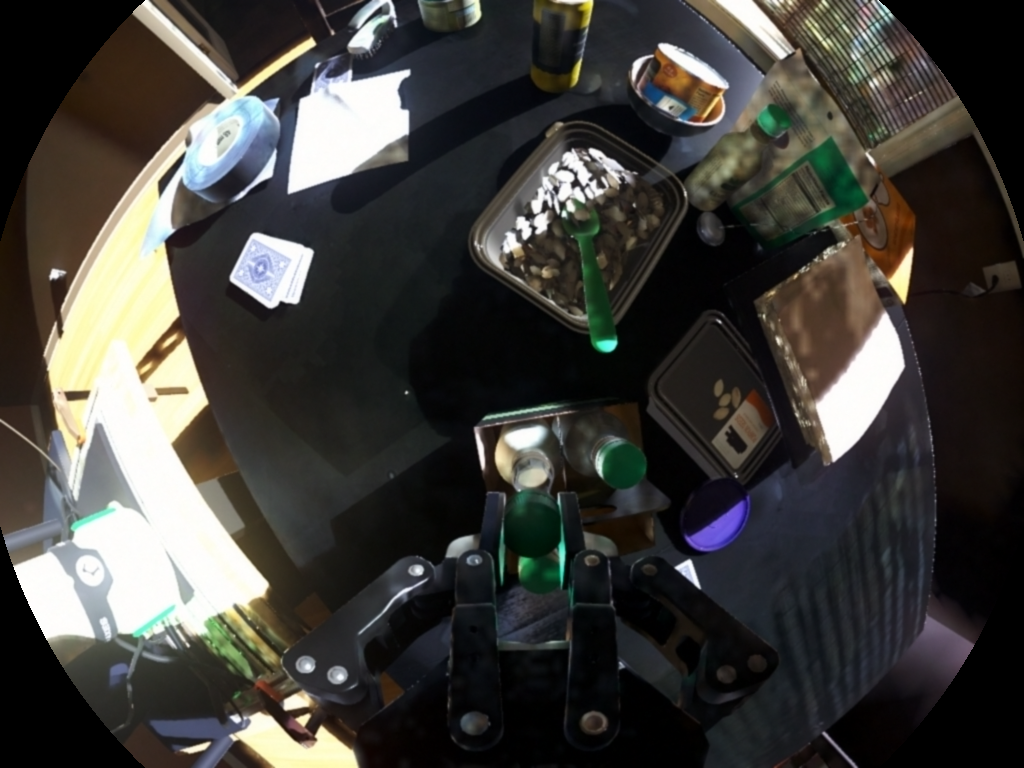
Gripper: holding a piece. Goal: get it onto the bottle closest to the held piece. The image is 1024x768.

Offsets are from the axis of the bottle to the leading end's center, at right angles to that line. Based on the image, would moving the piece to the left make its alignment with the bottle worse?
Yes
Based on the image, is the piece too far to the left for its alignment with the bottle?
Yes
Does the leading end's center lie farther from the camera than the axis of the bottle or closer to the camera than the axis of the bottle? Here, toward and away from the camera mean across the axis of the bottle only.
farther
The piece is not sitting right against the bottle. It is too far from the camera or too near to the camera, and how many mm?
Too far from the camera, by 3.4 mm.
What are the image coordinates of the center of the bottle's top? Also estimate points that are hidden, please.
(533, 483)
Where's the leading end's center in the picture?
(531, 514)
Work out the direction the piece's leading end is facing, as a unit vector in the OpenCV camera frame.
[0.04, -0.06, 1.00]
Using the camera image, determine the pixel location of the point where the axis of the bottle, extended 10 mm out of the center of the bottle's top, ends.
(534, 488)
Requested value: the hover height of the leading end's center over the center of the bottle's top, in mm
36.0
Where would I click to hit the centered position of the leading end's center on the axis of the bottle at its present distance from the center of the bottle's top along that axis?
(537, 506)
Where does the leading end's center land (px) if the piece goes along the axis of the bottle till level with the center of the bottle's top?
(528, 490)
